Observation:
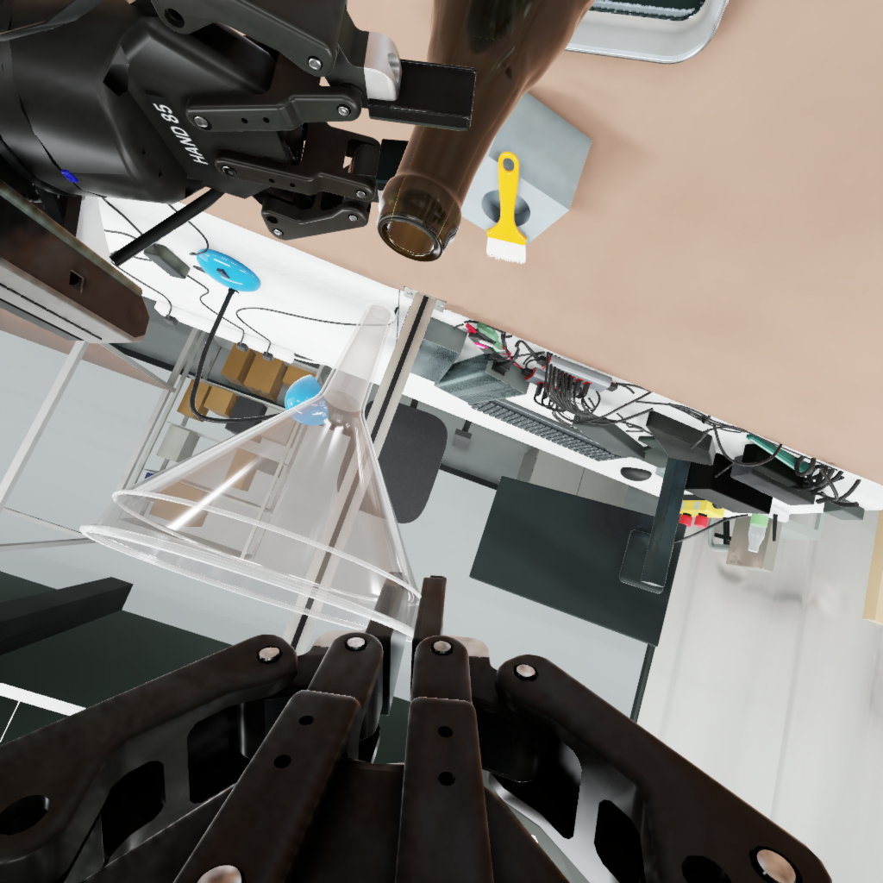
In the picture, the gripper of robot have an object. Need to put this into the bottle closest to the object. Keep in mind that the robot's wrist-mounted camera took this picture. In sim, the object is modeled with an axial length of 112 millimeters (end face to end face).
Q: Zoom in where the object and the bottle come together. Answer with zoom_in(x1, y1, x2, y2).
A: zoom_in(270, 200, 520, 450)
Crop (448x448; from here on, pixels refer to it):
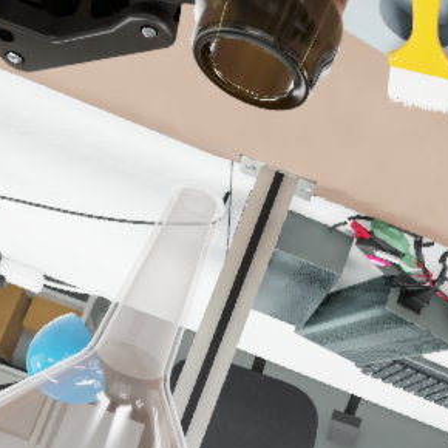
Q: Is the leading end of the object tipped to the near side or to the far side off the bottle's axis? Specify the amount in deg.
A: far side, 14°
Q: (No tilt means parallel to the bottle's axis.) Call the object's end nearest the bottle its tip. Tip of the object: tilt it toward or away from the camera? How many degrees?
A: Toward, 14°
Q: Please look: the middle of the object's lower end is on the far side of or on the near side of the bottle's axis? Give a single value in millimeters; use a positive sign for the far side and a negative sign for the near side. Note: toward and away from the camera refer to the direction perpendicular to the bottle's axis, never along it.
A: 3.0
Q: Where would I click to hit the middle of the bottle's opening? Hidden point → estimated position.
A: (250, 71)
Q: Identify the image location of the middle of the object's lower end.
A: (199, 198)
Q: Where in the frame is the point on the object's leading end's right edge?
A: (225, 210)
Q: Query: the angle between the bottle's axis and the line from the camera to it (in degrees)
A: 59°
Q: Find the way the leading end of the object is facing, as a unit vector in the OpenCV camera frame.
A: [0.27, -0.86, 0.42]
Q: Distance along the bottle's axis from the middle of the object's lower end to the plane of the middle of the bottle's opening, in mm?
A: 31.3 mm
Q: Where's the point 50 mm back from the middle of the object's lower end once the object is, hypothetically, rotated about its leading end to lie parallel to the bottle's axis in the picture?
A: (115, 408)
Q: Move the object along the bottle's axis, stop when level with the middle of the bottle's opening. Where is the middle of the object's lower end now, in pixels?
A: (247, 77)
